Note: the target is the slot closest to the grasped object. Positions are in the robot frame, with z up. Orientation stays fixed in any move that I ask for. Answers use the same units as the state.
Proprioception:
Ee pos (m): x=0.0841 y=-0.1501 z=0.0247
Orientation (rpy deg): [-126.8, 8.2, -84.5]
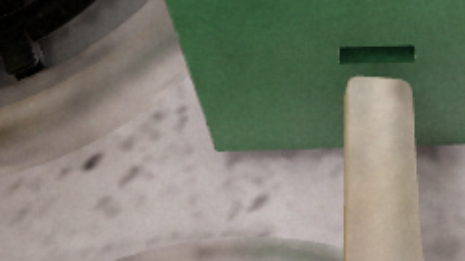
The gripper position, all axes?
x=0.0841 y=-0.1501 z=0.0247
